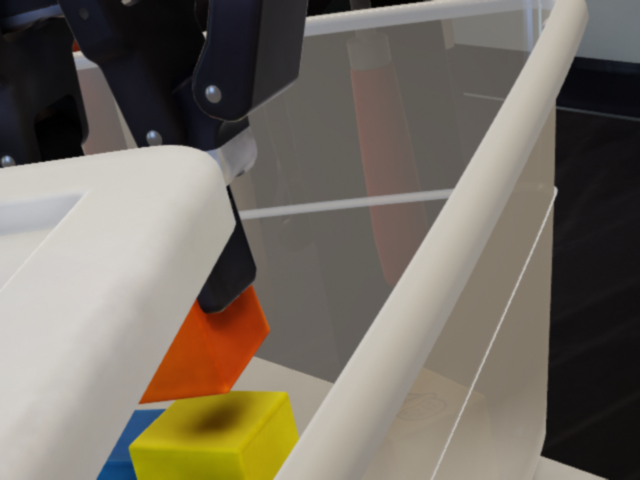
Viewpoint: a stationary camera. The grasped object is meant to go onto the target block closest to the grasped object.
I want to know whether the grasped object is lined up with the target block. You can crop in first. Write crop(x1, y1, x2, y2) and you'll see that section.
crop(60, 190, 350, 480)
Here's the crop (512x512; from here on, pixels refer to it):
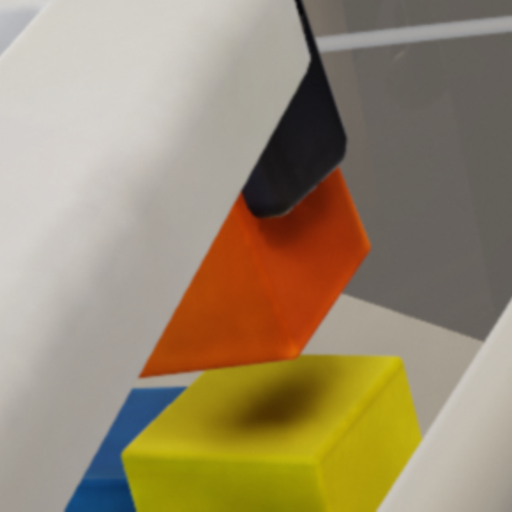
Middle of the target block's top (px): [264, 400]
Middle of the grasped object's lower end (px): [246, 314]
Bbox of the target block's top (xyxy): [116, 349, 407, 456]
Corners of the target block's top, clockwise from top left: [116, 448], [218, 349], [407, 352], [314, 456]
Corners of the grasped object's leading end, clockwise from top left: [198, 271], [376, 247], [298, 362], [111, 384]
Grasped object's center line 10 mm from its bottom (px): [221, 252]
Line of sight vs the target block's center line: 65 deg
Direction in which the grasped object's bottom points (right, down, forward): [0.31, 0.88, 0.36]
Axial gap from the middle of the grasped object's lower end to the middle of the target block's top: 13.0 mm
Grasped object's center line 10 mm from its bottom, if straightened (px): [230, 248]
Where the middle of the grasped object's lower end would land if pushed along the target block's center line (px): [265, 399]

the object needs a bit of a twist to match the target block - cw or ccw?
cw

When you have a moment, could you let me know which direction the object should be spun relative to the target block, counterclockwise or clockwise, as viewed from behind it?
Clockwise

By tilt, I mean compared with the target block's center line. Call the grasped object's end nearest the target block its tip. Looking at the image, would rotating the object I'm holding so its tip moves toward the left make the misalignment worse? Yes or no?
No

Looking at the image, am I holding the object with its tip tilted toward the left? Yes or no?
No

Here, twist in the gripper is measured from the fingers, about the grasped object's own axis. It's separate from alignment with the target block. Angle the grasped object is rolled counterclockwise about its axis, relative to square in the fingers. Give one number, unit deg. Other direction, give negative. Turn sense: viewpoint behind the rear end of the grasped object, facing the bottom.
+5

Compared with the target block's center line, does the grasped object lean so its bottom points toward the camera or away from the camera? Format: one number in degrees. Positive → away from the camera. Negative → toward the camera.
+1

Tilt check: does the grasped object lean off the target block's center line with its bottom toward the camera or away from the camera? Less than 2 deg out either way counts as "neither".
neither
